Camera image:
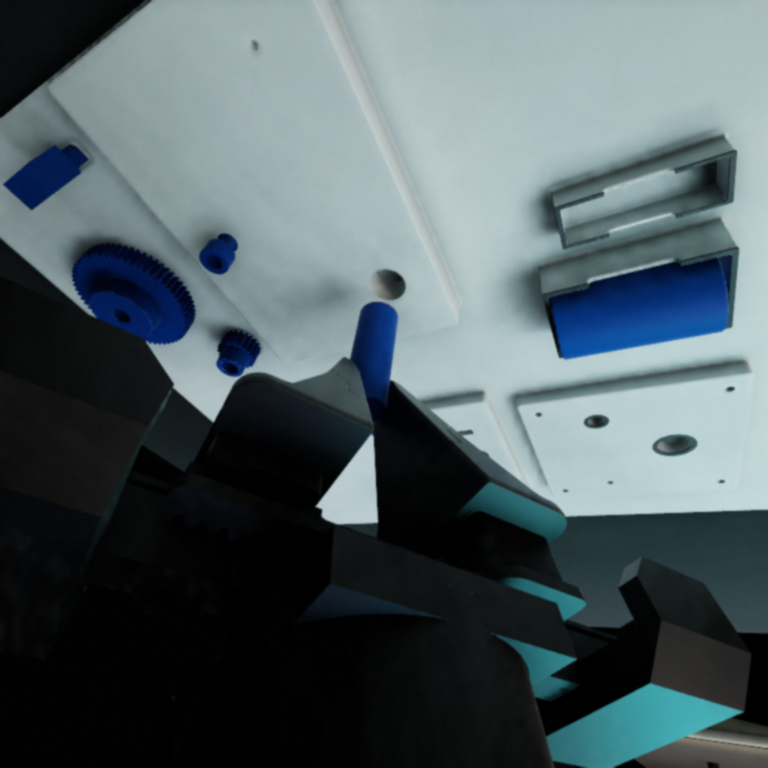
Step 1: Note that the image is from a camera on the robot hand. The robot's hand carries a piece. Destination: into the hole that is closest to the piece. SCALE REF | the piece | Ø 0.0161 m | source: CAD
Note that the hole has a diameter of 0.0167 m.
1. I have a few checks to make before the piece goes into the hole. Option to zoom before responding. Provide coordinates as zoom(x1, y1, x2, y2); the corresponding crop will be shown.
zoom(270, 230, 460, 420)
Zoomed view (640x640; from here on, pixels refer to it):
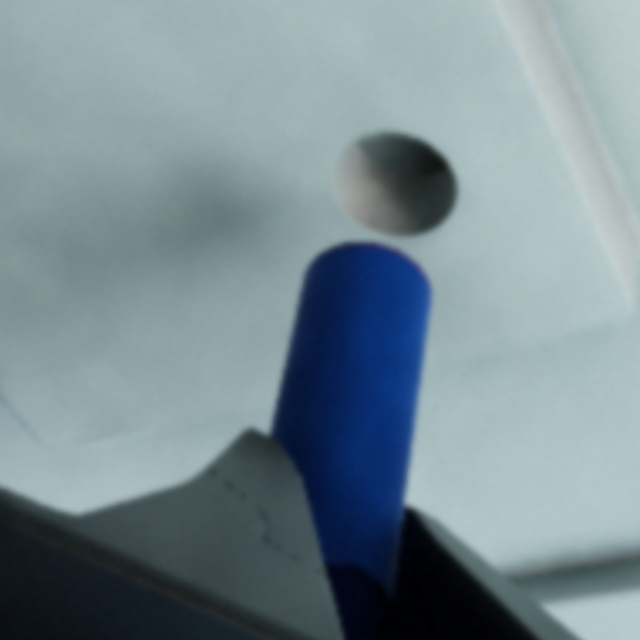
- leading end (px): (367, 290)
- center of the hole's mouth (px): (393, 186)
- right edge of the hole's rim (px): (454, 203)
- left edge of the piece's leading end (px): (304, 275)
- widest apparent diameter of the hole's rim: 127 px
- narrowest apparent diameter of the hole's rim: 101 px
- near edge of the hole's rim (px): (407, 135)
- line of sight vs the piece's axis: 42°
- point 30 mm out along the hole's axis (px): (352, 338)
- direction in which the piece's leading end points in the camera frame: [0.11, -0.76, 0.64]
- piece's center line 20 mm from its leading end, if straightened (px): (337, 403)
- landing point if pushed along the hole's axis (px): (396, 185)
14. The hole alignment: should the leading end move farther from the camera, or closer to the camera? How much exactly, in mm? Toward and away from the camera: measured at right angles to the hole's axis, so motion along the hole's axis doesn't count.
0.3 mm farther
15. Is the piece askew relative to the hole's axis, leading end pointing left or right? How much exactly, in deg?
4° left
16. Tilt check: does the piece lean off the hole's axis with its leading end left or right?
left
